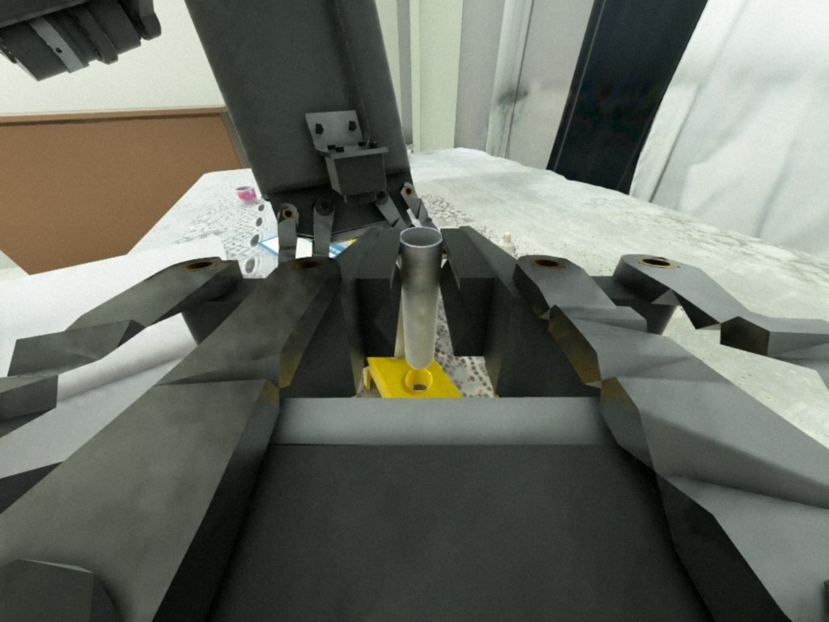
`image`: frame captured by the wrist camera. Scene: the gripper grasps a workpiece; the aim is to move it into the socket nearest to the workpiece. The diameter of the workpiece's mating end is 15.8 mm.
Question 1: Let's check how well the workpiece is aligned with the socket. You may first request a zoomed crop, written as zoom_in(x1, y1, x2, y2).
zoom_in(300, 250, 480, 430)
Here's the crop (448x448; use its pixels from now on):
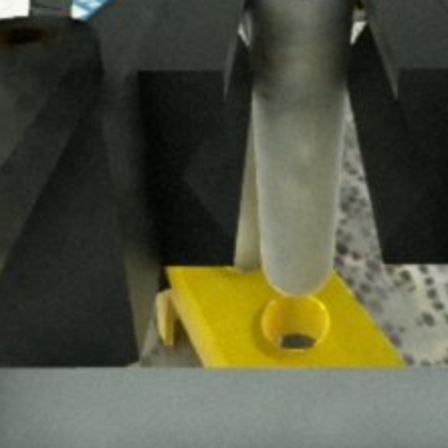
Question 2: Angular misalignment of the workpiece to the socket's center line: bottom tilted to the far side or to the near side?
far side
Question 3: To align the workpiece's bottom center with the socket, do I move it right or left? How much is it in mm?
0.6 mm left
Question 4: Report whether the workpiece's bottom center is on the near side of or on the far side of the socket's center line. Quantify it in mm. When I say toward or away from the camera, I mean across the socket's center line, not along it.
2.1 mm to the near side
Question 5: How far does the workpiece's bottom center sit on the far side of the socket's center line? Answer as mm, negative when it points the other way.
-2.1
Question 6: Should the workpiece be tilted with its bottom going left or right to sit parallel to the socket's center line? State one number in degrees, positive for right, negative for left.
1
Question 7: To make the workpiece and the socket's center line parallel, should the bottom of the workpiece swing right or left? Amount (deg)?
1 deg right
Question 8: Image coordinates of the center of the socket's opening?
(295, 320)
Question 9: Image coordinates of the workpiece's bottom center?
(297, 276)
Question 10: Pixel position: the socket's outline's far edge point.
(294, 294)
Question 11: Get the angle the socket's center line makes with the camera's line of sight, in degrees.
35
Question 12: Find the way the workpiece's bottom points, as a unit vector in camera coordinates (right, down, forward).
[0.00, 0.74, 0.67]
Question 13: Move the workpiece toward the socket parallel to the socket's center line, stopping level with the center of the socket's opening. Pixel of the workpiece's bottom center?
(297, 327)
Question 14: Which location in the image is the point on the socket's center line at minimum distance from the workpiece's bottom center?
(294, 269)
